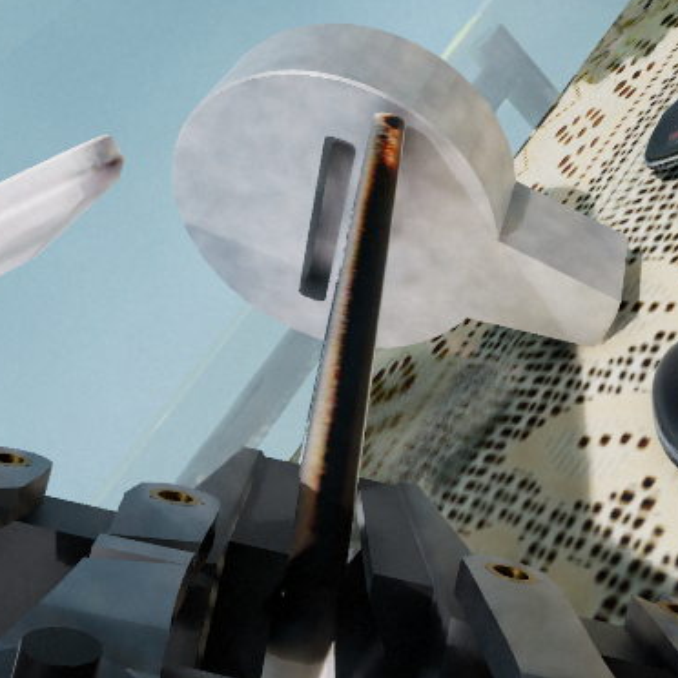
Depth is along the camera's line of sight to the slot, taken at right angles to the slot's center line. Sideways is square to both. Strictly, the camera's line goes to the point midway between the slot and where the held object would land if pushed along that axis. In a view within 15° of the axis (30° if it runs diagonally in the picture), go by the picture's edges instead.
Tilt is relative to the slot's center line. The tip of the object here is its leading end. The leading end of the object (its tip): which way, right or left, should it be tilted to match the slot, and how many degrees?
Right, 10°
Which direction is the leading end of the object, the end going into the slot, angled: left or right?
left
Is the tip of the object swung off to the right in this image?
No.
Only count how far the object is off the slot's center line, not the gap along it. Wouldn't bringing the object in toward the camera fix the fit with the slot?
No
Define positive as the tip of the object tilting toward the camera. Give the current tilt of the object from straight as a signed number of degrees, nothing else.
-8
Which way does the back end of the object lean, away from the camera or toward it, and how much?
Toward the camera, 8 degrees.
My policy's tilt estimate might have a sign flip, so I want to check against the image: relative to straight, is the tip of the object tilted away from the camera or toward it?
The tip is tilted away from the camera.
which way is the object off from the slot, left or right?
right
